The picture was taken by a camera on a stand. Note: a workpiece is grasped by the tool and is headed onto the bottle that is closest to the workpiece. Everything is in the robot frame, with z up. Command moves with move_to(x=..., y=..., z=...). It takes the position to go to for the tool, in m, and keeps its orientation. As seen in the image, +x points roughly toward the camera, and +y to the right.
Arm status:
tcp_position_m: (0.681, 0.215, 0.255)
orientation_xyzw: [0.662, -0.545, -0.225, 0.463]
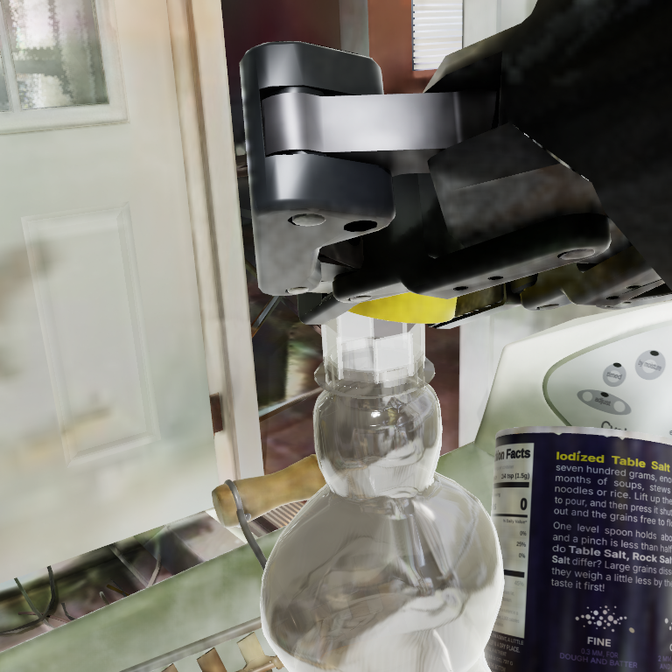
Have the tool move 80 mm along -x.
move_to(x=0.601, y=0.215, z=0.255)
